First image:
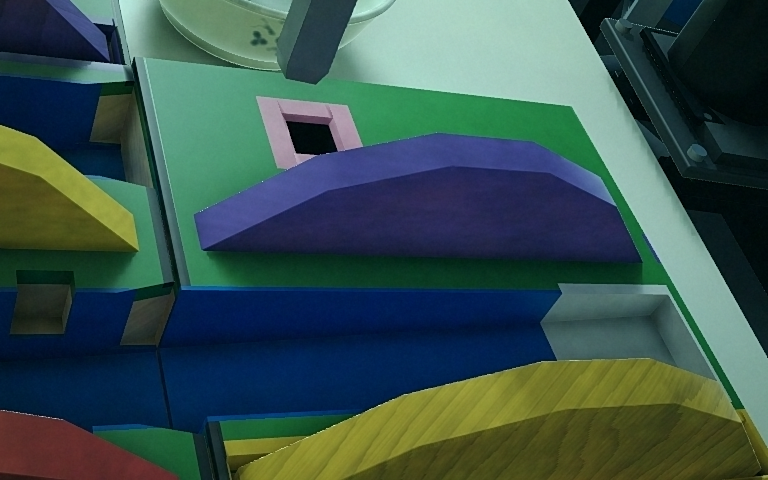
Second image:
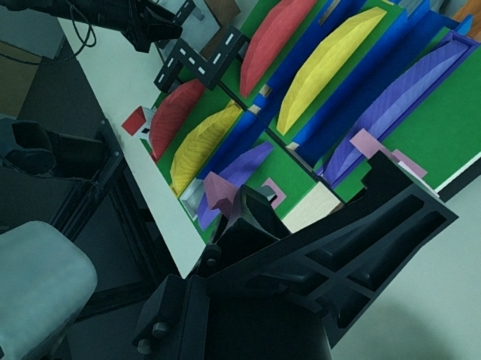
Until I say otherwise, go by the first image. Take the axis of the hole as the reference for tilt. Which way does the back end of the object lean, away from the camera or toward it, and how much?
Away from the camera, 12 degrees.
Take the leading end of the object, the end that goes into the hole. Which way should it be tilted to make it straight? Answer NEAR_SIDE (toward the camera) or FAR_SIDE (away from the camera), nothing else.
FAR_SIDE
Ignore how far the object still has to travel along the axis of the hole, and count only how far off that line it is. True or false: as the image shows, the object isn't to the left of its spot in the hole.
False
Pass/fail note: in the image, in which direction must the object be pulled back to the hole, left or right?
Right
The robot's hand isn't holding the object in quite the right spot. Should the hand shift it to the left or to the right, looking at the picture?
It should shift it to the right.
